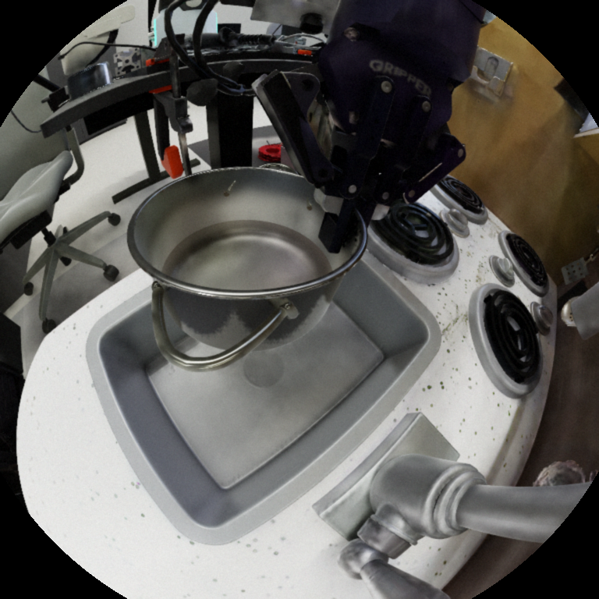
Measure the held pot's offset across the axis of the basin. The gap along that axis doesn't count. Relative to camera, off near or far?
Far
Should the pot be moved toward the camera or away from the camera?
toward the camera
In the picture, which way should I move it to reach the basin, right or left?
right
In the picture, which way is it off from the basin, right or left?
left
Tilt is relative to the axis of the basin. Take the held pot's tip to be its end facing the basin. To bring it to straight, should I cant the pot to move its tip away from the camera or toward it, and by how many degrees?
Tip away from the camera, 9°
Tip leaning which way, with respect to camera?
Toward the camera.
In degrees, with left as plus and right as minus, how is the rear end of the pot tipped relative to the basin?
-3°
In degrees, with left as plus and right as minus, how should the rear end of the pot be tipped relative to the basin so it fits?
+3°
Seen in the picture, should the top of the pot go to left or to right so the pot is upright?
left
